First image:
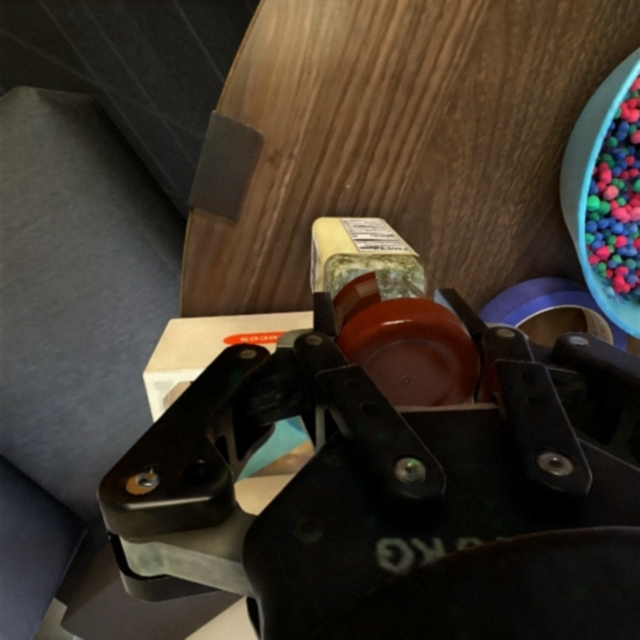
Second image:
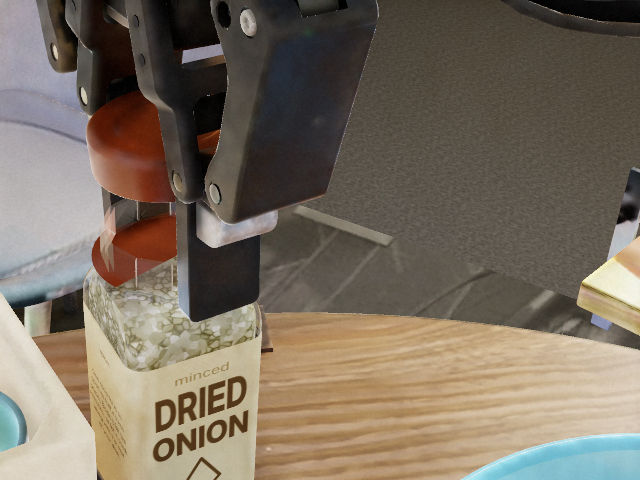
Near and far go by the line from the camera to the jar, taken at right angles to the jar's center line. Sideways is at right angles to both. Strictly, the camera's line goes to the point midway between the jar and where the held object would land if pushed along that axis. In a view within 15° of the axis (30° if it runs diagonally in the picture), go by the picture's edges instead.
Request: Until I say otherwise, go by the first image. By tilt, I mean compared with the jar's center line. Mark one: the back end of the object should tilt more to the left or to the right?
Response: right
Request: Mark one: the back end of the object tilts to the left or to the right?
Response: left
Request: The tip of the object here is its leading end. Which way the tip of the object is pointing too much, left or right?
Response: It points too much to the right.
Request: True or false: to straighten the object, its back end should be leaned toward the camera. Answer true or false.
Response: true
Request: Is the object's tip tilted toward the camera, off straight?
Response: Yes.
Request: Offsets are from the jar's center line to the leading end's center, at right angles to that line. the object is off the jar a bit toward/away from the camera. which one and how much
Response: toward, 2.1 mm
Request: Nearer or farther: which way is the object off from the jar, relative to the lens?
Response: Nearer
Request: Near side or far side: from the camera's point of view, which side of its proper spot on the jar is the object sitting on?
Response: Near side
